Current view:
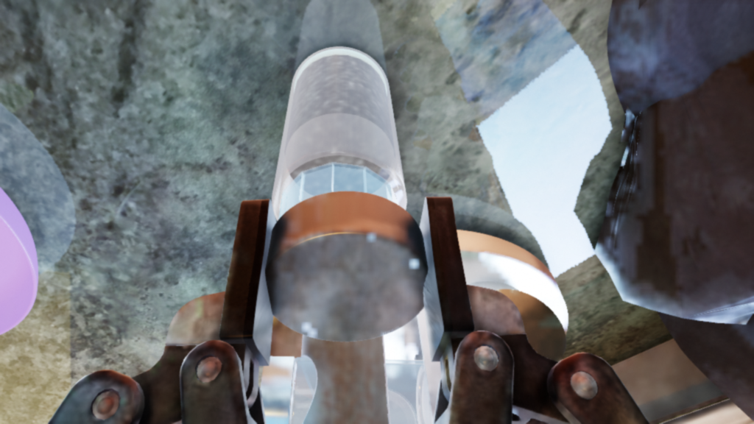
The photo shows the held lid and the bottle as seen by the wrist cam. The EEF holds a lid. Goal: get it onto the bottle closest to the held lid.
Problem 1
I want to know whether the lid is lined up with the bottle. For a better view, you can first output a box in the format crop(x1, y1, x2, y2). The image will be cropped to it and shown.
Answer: crop(190, 20, 480, 310)
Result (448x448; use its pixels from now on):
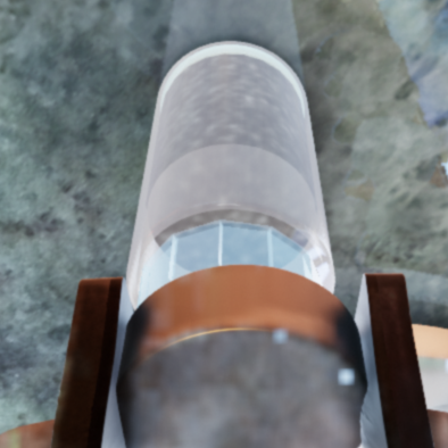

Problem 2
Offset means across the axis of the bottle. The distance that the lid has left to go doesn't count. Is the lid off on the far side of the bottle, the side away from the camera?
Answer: No

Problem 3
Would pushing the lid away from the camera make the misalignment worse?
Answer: No

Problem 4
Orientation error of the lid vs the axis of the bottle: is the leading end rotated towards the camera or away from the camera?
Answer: away

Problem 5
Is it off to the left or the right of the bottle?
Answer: right

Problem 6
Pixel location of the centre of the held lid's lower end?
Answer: (242, 356)

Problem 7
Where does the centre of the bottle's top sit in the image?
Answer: (231, 337)

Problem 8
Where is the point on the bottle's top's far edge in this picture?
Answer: (231, 399)

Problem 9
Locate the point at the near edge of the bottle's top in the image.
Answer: (230, 262)

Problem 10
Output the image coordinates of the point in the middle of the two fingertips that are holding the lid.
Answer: (241, 302)

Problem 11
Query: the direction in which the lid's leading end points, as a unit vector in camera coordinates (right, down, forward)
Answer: [-0.06, -0.65, 0.76]

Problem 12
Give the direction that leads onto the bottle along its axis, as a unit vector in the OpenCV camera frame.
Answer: [-0.06, -0.67, 0.74]

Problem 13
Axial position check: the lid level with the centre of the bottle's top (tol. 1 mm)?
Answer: no

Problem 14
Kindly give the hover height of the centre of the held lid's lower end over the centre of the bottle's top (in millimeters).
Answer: 7.2

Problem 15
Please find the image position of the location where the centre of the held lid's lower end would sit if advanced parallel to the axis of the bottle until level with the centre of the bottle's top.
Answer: (242, 328)
